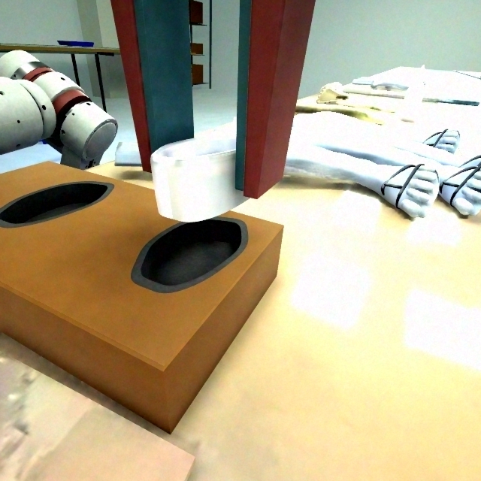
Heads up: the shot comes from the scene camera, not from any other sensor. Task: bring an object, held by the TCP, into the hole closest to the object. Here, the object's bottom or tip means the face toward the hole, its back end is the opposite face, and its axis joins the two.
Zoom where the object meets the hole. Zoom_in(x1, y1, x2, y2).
zoom_in(90, 100, 320, 330)
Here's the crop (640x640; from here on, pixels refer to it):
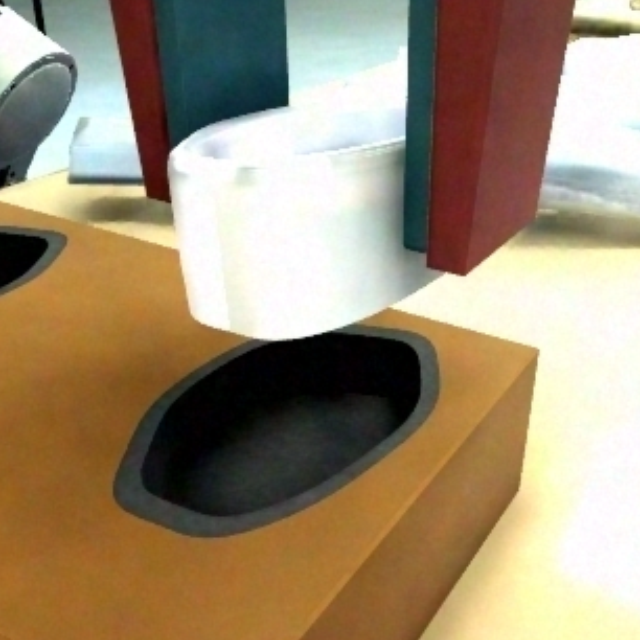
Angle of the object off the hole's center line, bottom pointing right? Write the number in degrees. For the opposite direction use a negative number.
2
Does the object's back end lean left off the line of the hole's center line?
Yes
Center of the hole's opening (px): [292, 405]
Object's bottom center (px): [342, 251]
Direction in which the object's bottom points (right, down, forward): [-0.03, 0.84, 0.53]
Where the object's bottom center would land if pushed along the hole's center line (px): [341, 407]
